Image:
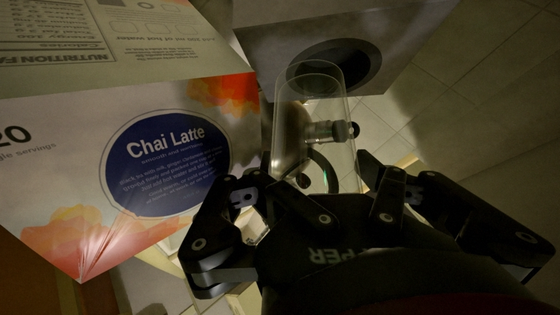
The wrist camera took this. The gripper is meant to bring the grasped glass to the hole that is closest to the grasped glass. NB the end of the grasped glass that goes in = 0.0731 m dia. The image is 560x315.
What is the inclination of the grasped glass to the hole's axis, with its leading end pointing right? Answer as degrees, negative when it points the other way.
-2

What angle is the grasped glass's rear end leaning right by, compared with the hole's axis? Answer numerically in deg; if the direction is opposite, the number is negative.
+2

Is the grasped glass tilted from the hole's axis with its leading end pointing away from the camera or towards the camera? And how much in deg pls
1° away
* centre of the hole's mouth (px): (330, 75)
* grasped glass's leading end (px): (308, 81)
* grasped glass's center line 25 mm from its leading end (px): (309, 103)
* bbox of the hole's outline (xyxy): [294, 47, 370, 93]
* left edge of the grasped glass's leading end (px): (277, 85)
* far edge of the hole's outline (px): (329, 93)
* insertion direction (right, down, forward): [0.01, -0.99, 0.16]
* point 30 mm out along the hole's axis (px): (331, 102)
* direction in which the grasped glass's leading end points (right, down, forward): [-0.02, -0.98, 0.17]
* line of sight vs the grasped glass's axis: 57°
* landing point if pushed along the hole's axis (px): (308, 75)
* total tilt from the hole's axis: 2°
